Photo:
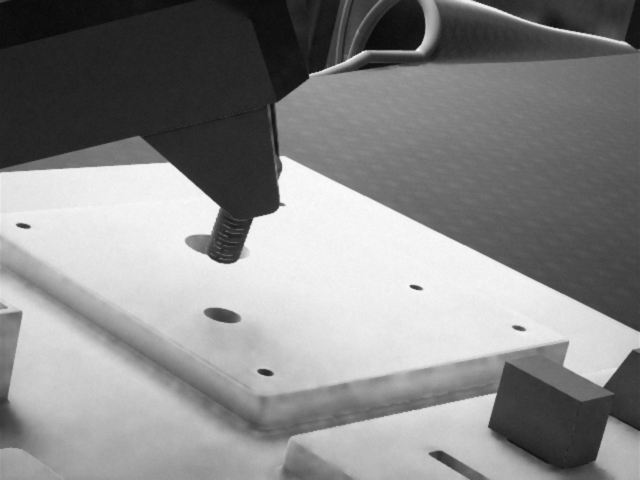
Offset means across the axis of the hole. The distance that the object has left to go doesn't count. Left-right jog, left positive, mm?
-3 mm
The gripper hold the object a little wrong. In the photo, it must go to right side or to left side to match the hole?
Right side
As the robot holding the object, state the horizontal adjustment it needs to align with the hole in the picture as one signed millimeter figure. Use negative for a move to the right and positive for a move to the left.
-3 mm
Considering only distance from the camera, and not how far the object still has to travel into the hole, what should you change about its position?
Move it closer to the camera
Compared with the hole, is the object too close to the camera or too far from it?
Too far
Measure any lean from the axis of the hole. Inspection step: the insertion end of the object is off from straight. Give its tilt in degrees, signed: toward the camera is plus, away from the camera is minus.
-15°
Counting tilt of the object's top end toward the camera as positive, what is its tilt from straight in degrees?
15°
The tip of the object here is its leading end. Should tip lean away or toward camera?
toward
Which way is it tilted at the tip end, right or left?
left
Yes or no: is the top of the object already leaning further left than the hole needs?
no
